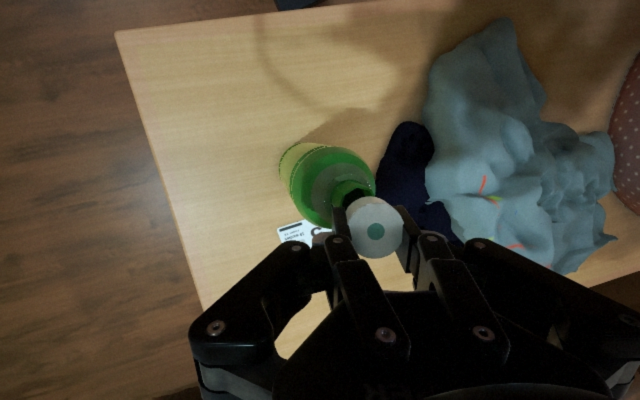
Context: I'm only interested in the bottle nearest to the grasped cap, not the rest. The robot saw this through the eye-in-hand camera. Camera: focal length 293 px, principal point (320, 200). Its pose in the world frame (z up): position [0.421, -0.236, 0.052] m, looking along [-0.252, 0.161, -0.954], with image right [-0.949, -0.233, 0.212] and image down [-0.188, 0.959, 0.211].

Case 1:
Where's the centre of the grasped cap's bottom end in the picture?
(368, 221)

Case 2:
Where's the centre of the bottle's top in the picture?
(358, 205)

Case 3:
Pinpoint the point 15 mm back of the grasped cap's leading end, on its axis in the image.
(373, 228)

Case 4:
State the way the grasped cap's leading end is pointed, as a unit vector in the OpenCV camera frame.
[-0.02, -0.18, 0.98]

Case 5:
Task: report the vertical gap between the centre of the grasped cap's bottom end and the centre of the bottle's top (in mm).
7.1

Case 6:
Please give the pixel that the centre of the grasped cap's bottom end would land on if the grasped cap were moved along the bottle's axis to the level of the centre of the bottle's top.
(364, 218)

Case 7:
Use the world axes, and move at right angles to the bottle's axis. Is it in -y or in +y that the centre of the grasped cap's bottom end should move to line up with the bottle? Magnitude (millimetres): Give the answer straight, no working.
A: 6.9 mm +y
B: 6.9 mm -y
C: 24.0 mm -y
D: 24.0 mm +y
B

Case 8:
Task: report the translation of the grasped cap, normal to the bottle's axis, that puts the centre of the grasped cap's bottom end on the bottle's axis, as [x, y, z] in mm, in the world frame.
[5.7, -6.9, 0.0]

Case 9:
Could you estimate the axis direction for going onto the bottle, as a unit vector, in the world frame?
[0.00, 0.00, -1.00]

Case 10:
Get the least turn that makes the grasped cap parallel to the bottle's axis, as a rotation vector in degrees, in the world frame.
[0, -11, 0]

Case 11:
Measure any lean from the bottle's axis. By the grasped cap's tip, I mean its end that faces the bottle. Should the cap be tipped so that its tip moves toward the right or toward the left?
Its tip should move toward the left.

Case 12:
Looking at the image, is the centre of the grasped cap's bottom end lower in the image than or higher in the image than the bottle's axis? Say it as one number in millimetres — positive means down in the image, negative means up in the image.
8.1

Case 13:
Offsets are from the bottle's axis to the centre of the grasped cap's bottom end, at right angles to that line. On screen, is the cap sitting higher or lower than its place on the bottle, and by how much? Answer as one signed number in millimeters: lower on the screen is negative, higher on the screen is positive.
-8.1 mm
